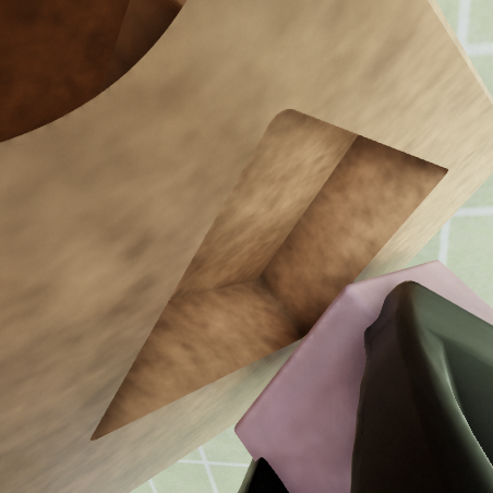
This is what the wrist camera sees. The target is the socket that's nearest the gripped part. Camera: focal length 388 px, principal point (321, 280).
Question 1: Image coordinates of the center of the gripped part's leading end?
(343, 335)

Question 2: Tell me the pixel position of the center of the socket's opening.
(299, 284)

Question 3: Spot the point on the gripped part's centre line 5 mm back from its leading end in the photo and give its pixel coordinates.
(362, 356)

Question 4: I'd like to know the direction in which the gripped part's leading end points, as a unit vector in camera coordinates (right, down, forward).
[-0.64, -0.69, 0.33]

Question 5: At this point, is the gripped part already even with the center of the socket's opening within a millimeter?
no

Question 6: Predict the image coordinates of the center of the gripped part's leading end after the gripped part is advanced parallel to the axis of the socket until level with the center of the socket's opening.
(325, 315)

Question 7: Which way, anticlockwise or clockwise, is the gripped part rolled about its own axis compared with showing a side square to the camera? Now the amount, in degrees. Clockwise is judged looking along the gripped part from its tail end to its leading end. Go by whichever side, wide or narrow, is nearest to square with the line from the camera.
anticlockwise, 33°

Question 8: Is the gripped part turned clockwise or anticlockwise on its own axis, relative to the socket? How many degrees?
anticlockwise, 1°

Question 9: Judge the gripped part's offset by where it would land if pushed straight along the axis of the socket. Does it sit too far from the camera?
Yes.

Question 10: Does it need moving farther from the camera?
No.

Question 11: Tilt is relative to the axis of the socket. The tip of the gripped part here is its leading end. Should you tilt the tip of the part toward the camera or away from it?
toward

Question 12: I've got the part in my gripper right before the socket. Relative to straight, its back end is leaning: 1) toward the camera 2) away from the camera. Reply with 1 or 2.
1
